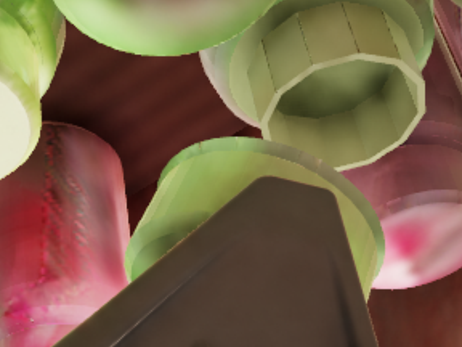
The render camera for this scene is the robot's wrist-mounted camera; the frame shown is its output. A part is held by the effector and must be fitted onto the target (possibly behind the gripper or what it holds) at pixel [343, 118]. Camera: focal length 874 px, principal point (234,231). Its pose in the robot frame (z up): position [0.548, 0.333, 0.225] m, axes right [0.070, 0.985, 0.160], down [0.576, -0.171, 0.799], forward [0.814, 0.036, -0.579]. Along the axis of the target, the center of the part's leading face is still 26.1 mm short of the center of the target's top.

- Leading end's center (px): (267,229)
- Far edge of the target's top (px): (354,169)
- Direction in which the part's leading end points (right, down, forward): [0.32, -0.71, 0.63]
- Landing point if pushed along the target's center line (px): (240,114)
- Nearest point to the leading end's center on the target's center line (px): (379,229)

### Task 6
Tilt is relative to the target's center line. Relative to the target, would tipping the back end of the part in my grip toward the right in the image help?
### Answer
Yes

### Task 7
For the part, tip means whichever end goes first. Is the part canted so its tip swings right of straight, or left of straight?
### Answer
Right

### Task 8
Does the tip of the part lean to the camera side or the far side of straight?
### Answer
It leans to the far side, by 13°.

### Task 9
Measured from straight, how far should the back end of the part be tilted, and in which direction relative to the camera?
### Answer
13°, away from the camera

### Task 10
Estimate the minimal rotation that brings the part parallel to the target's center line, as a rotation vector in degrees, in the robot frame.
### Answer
[-27, 8, 0]

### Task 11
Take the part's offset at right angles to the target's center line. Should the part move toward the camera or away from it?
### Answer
away

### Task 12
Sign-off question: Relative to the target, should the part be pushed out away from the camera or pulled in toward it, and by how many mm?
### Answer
Out away from the camera, 8.8 mm

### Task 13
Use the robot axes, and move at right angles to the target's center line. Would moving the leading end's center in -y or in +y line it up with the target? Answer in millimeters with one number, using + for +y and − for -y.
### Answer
19.2

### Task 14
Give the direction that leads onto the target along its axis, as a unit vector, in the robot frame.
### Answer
[0.00, 0.00, -1.00]

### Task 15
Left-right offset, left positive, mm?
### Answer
18.0 mm

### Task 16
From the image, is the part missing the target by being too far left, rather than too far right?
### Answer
Yes

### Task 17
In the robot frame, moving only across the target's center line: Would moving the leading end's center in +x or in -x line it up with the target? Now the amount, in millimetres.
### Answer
5.7 mm +x
